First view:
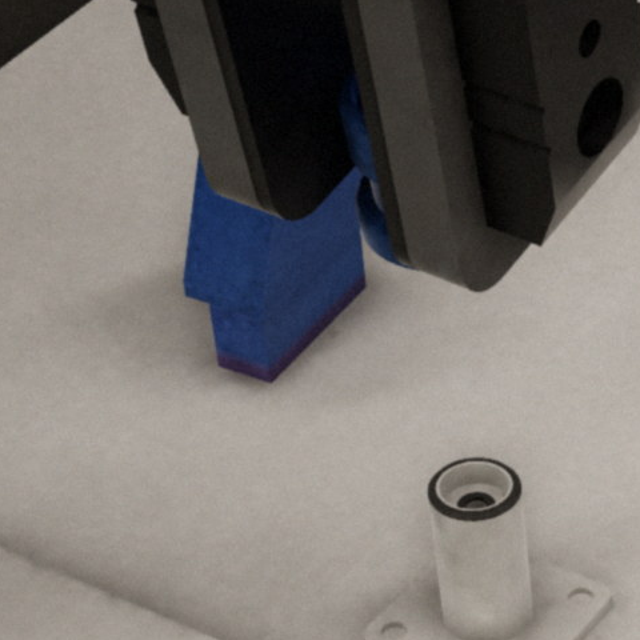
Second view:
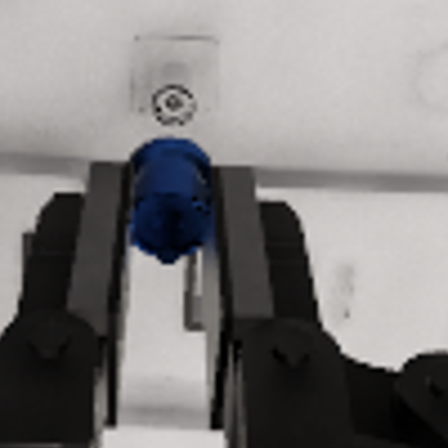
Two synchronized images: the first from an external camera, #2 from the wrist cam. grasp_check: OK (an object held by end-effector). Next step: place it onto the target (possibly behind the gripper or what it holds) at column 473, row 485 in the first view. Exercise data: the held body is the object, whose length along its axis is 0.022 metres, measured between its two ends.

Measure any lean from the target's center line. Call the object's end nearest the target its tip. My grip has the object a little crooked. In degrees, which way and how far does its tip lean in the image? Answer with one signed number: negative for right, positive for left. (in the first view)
-5°
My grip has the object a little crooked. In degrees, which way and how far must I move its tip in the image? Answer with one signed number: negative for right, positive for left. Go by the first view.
5°
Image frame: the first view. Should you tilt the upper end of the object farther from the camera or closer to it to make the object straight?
farther
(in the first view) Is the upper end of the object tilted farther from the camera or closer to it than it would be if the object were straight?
closer
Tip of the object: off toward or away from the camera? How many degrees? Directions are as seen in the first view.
Away, 9°
